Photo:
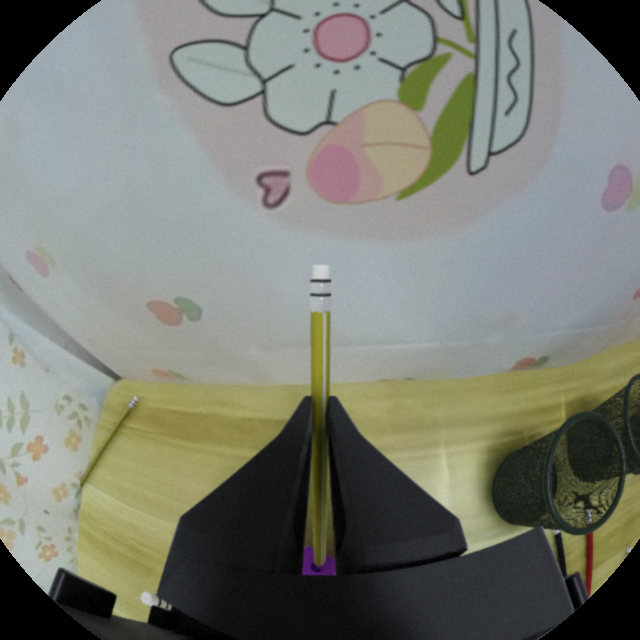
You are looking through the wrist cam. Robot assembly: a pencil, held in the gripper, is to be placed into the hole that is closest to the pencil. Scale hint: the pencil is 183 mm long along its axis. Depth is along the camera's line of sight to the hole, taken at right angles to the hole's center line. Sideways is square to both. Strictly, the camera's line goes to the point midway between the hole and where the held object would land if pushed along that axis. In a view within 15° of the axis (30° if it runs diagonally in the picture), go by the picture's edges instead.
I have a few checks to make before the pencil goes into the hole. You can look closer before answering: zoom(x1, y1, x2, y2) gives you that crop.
zoom(280, 520, 380, 620)
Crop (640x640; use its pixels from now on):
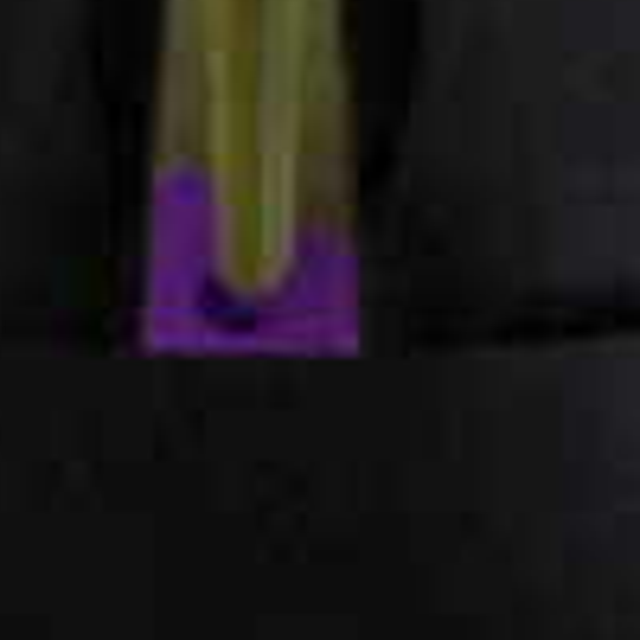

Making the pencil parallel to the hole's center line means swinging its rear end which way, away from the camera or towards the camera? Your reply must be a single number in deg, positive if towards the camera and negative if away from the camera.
+11

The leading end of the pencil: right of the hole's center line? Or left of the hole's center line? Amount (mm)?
3.4 mm right

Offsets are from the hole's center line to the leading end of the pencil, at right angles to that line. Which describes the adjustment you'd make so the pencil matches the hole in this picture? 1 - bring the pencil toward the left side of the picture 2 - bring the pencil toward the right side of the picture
1

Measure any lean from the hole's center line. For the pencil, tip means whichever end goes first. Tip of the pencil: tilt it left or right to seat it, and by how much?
Right by 12°

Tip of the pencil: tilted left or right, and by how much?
Left by 12°

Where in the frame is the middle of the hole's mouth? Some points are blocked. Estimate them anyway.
x=236, y=299

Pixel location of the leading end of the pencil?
x=253, y=267

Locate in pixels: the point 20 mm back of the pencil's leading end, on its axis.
x=254, y=177

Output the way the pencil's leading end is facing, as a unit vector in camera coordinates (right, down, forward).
[0.00, 0.99, 0.15]

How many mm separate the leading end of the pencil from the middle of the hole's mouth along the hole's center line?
Unclear at this size: probably 2 to 25 mm. A closer look would help.

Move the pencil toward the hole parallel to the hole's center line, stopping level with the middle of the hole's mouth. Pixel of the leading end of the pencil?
x=267, y=295
